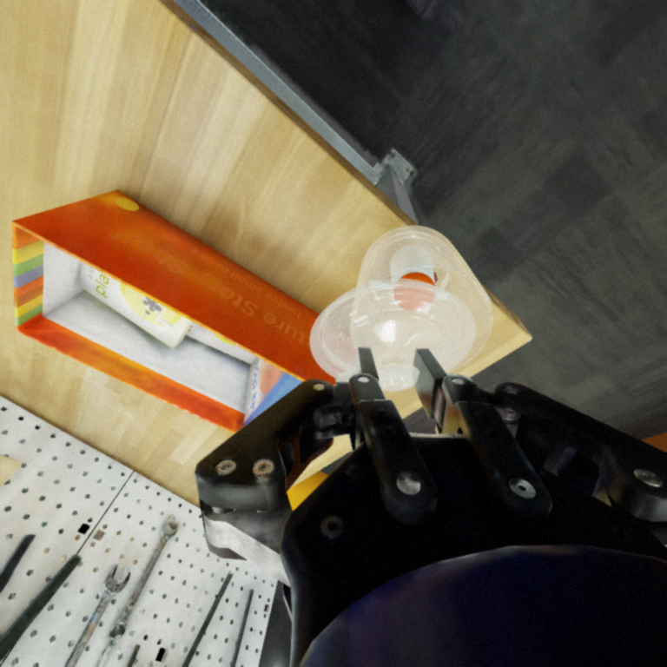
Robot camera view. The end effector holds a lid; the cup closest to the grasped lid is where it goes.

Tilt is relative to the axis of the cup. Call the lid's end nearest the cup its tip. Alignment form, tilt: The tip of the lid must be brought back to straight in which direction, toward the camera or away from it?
The tip must be brought back 12.9° away from the camera.

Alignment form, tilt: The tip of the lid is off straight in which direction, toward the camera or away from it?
The tip is off straight by 12.9° toward the camera.

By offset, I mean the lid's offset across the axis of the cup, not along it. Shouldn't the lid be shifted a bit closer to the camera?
No

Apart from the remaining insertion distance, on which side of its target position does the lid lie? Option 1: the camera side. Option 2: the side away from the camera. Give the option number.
1

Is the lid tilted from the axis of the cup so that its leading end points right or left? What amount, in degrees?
Left, 2.1°

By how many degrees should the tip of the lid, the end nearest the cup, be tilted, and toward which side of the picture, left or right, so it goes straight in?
2.1° to the right

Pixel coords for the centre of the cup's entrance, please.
(418,329)

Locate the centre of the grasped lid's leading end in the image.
(388,332)

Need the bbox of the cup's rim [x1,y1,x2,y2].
[353, 267, 490, 377]

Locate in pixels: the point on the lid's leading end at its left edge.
(322,342)

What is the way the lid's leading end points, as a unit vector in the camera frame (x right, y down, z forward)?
[0.03, -0.75, 0.66]

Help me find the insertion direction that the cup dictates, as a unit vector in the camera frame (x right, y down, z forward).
[0.12, -0.59, 0.80]

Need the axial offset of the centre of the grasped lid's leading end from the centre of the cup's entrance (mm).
15 mm

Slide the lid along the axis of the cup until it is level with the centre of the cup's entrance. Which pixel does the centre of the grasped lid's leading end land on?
(387,319)
